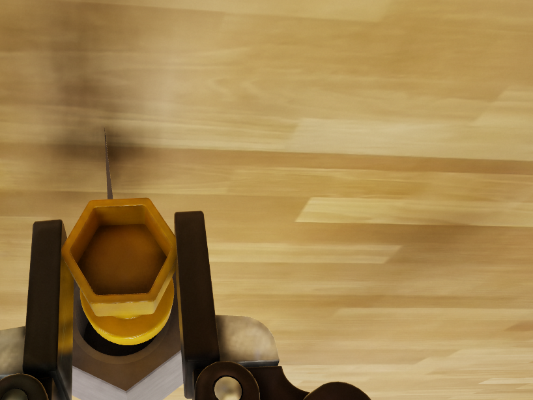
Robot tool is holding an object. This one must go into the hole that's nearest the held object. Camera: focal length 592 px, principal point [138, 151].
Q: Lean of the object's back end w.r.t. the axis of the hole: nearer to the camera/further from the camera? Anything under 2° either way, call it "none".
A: nearer
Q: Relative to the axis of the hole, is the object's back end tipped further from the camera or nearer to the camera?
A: nearer
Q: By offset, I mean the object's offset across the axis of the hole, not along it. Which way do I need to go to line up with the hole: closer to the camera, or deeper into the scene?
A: Closer to the camera.
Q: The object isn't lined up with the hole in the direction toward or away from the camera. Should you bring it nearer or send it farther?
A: Nearer
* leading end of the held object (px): [128, 300]
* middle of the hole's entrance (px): [119, 310]
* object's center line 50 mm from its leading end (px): [123, 264]
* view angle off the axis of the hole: 19°
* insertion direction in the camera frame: [0.02, 0.56, 0.83]
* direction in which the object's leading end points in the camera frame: [0.01, 0.41, 0.91]
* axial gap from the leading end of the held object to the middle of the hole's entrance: 4.9 mm
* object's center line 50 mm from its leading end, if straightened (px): [122, 232]
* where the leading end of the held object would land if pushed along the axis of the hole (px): [128, 305]
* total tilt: 10°
